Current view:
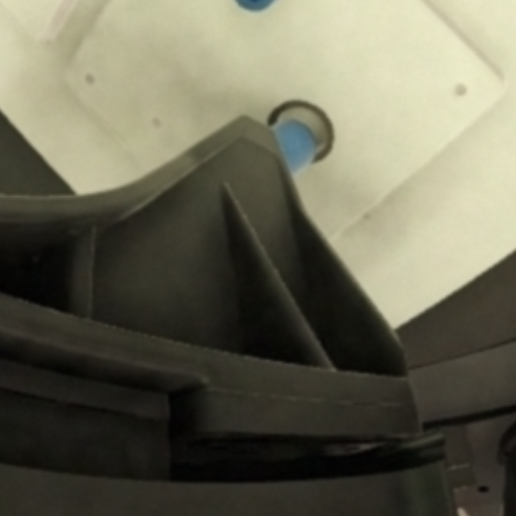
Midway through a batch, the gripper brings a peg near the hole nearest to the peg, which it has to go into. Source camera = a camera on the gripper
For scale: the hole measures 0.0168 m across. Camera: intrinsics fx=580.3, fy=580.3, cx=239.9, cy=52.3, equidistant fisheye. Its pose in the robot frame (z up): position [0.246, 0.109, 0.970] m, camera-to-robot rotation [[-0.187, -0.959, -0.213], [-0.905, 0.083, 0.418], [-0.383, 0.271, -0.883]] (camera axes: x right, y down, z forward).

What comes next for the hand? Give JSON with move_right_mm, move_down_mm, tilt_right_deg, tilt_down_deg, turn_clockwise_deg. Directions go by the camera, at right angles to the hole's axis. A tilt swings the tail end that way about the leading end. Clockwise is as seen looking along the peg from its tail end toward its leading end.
{"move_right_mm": 0.9, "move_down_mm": -1.7, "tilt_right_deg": 6, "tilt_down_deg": 8, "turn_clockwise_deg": 0}

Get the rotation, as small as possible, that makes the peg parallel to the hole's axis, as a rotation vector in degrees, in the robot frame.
[4, -9, 0]

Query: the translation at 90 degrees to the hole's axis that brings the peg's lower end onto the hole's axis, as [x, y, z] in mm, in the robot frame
[1.5, -1.2, 0.0]
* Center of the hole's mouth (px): [300, 132]
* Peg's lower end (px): [292, 144]
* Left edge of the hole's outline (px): [274, 128]
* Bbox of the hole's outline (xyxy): [274, 107, 327, 157]
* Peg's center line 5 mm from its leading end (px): [286, 148]
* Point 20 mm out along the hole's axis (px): [279, 160]
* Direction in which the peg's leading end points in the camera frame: [0.47, -0.13, 0.87]
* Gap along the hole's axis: 5.3 mm
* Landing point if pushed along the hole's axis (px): [297, 137]
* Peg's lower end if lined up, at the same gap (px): [295, 139]
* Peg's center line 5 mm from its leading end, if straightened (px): [287, 151]
